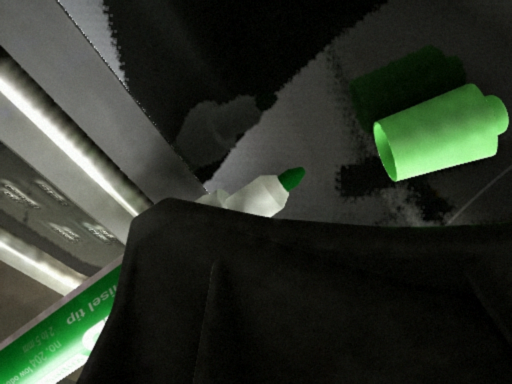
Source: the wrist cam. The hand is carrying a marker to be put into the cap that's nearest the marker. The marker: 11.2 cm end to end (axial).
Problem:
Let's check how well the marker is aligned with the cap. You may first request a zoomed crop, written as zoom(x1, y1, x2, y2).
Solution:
zoom(200, 60, 500, 360)
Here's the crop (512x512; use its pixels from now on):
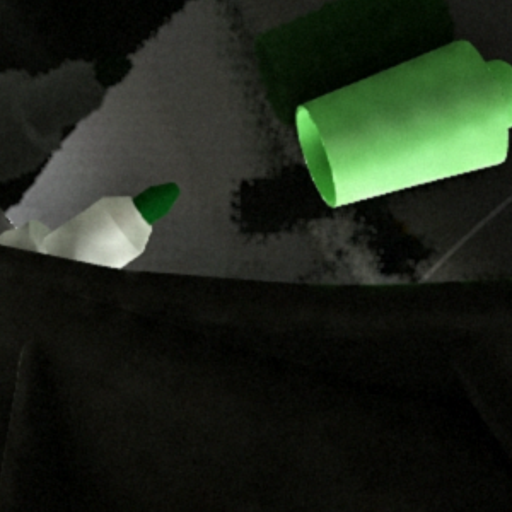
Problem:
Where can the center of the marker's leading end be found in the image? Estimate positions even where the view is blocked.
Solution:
(177, 186)
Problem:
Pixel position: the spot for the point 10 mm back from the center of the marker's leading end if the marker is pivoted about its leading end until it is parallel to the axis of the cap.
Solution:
(107, 210)
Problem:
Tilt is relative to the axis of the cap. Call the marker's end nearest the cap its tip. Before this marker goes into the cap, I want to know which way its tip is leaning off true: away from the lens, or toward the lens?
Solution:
Toward the lens
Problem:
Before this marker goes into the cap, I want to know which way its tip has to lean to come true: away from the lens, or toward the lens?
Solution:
Away from the lens
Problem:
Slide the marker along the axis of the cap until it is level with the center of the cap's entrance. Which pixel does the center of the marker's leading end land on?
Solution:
(326, 135)
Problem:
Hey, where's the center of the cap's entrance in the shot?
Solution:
(315, 156)
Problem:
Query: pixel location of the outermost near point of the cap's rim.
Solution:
(326, 153)
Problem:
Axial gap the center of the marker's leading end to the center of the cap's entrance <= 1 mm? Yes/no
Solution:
No
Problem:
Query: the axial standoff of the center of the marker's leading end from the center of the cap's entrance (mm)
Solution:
20.4 mm
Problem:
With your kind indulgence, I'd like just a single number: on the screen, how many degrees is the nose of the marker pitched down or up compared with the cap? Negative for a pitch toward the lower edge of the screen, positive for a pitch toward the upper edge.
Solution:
+16.2°
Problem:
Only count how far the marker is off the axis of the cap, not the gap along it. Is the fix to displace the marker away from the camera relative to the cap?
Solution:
Yes
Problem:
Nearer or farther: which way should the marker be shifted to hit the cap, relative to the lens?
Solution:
Farther
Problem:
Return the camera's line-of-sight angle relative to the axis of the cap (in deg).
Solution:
78.0 degrees
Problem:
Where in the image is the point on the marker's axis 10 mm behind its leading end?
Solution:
(117, 229)
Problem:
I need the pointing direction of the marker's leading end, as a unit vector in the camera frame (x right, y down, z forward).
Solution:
[0.80, -0.57, -0.18]
